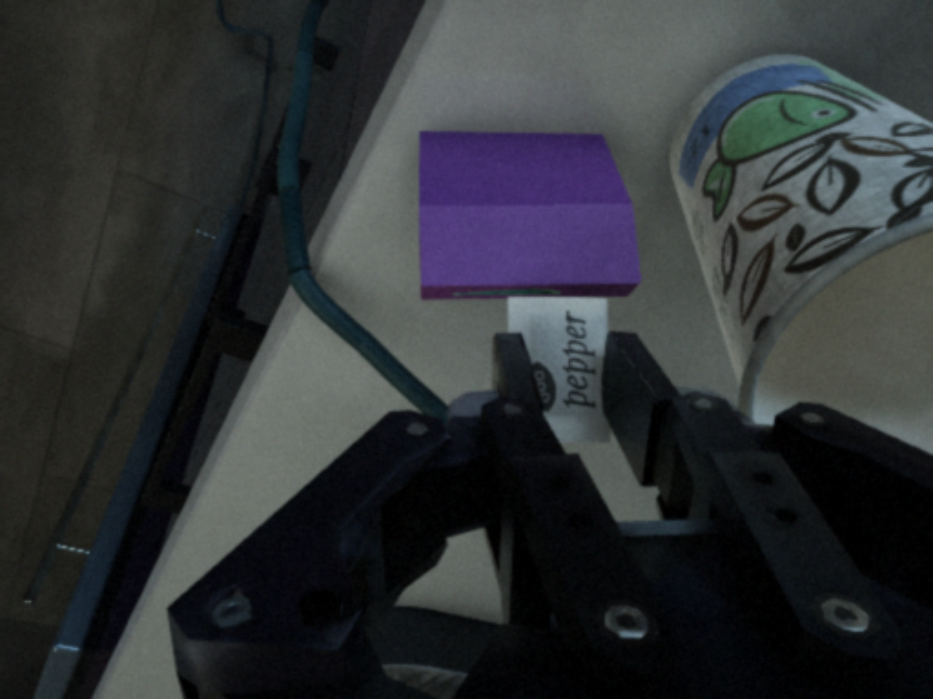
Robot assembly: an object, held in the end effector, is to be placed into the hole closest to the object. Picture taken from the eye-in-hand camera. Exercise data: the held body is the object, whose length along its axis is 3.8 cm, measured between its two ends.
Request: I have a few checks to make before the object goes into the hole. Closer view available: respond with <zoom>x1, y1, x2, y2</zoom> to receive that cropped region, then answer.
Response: <zoom>380, 120, 770, 510</zoom>
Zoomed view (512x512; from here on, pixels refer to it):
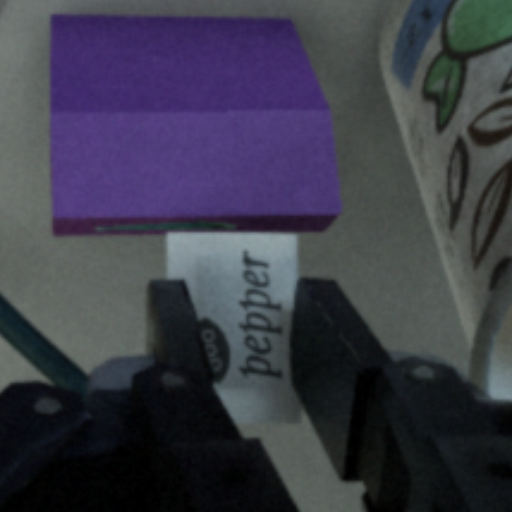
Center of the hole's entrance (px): [162, 225]
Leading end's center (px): [232, 232]
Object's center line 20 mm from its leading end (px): [234, 331]
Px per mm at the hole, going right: 4.6
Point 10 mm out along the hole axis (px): [165, 270]
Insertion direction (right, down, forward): [-0.04, -0.97, 0.26]
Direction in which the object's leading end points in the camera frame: [0.00, -0.99, 0.14]
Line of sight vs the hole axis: 71°
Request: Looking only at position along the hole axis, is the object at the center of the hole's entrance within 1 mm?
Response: No
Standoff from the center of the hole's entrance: 6.4 mm
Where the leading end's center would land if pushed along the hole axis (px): [230, 203]
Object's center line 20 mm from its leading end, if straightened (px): [240, 329]
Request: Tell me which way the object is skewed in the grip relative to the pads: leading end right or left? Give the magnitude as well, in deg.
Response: 1° right
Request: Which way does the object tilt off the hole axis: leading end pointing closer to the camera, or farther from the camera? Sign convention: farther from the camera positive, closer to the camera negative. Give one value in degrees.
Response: -6
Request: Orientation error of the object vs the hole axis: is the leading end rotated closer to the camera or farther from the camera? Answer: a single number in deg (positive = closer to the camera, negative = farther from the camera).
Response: 6
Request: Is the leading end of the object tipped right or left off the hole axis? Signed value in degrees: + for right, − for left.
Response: 3
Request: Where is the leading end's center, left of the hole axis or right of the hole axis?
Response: Right
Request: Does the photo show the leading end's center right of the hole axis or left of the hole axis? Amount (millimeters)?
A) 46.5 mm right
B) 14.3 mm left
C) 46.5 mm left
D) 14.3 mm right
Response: D
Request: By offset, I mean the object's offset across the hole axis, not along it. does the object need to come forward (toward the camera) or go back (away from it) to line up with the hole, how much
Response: back, 10.6 mm
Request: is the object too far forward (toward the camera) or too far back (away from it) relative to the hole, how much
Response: too far forward, 10.6 mm
